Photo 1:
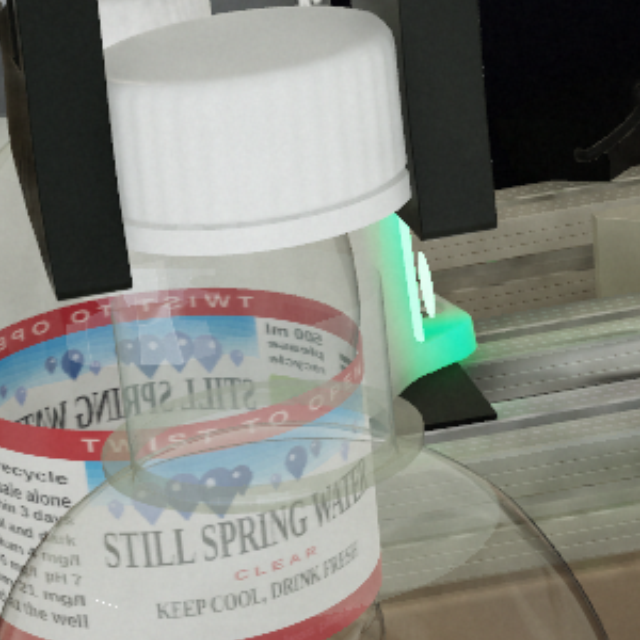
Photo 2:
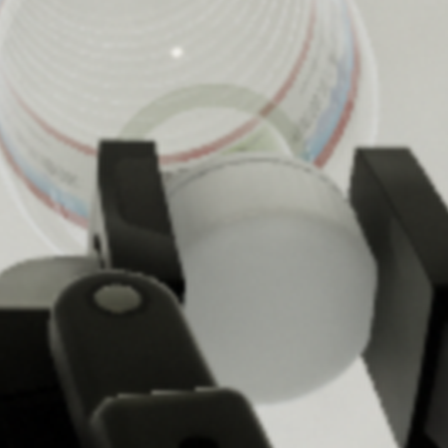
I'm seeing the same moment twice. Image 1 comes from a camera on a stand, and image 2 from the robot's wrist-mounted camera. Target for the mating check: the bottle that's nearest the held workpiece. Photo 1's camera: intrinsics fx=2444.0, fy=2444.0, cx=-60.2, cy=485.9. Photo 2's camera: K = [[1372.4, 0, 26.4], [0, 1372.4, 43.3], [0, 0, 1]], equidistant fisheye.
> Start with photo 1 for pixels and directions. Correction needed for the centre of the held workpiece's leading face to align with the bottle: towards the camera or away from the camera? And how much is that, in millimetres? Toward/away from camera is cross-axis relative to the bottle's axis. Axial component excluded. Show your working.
Photo 1: leading end at (253, 204), bottle at (260, 434)
Photo 2: leading end at (246, 253), bottle at (209, 187)
Let g be the gap along the axis, d the offset away from photo 1's camera, and s the offset to the right in photo 1
s ≈ 1.5 mm
In photo 1 it looks 20.4 mm out along the axis: 0.93 g + 0.37 d = 20.4
In photo 2 it looks 9.3 mm out along the axis: 0.44 g - 0.79 d + 0.43 s = 9.3
Solving: g = 21.5 mm, d = 1.0 mm
So: Towards, 1.0 mm

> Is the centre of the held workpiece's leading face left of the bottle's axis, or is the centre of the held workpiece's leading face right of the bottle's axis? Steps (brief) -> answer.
Leading end at (253, 204), bottle at (260, 434)
Gap along the axis ≈ 21.5 mm
Pushed straight on, it lands at (276, 427)
Its miss has a component of 16.7 px right
Scale that way ≈ 10.93 px/mm
Offset = 16.7 / 10.93 = 1.5 mm
So: Right

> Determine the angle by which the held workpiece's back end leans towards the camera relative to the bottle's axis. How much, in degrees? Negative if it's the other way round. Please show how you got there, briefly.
Leading end at (253, 204)
10 mm back along its center line: (241, 95)
If it were straight, that would be at (242, 95)
The difference has a component of 0.2 px towards the camera
At about 2.71 px/mm, that's 0.2 / 2.71 = 0.1 mm
Its back end leans asin(0.1 / 10) = 1° that way, so its leading end points away from the camera
So: 1
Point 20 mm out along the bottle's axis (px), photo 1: (238, 226)
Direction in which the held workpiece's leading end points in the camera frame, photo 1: [0.15, 0.91, 0.37]
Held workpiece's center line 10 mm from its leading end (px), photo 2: (259, 293)
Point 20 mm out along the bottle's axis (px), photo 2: (231, 254)
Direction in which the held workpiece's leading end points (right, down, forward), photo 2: [-0.01, -0.33, 0.95]
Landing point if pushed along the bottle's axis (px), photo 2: (221, 181)
